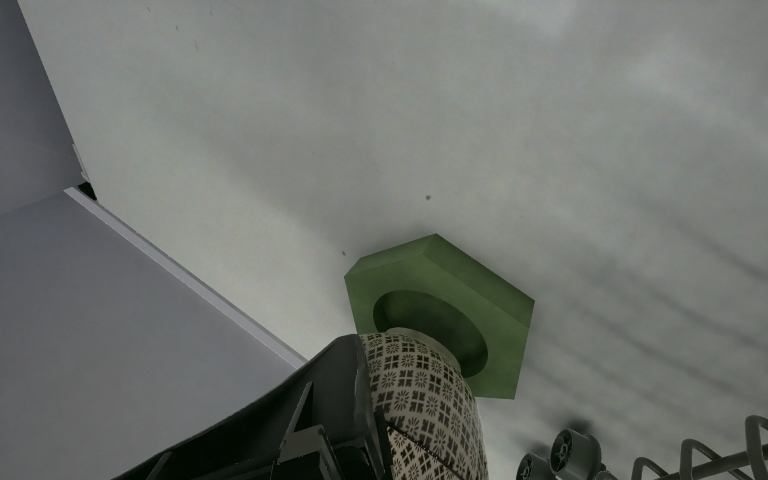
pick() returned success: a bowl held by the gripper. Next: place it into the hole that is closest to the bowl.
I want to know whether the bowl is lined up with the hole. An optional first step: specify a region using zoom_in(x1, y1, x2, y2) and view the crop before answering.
zoom_in(320, 240, 520, 440)
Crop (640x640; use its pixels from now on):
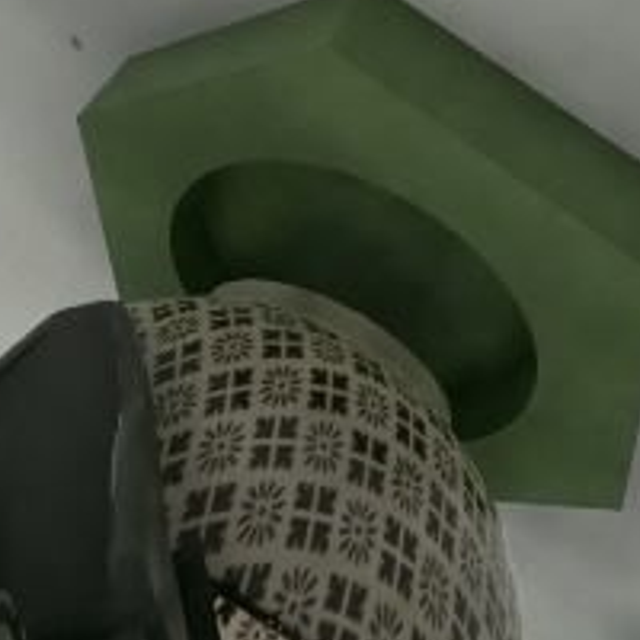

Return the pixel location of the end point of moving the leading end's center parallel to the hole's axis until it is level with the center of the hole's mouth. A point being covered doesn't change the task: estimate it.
(334,341)

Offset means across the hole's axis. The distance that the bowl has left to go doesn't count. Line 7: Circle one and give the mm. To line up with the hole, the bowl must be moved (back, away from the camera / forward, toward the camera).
Forward, toward the camera, 10.4 mm

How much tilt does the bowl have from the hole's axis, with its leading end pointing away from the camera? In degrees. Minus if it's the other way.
-6

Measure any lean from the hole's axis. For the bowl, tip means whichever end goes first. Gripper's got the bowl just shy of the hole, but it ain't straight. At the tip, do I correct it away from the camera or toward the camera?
Away

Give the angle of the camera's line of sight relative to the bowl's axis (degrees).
64 degrees

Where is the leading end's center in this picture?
(323,364)

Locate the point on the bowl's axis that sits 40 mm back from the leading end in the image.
(233,554)

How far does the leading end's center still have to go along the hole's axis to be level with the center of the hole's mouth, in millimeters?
6.2 mm

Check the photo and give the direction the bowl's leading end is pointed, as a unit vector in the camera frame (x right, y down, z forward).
[0.47, -0.62, 0.63]

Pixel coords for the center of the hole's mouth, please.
(339,310)

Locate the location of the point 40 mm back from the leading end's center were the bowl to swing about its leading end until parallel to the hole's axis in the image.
(235,544)

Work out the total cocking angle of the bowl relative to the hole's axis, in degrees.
6 degrees
